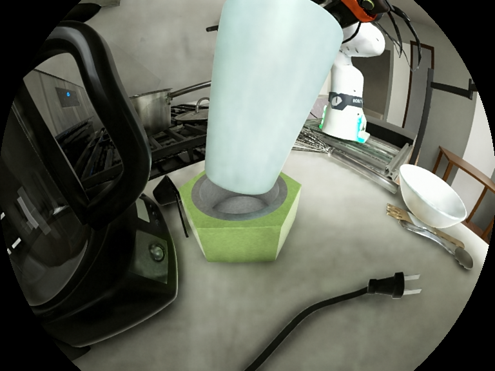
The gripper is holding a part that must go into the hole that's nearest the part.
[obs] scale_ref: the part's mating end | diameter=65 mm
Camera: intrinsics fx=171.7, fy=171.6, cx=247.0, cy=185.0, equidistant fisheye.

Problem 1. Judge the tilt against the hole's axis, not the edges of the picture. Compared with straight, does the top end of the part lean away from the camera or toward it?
away
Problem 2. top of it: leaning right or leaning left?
right
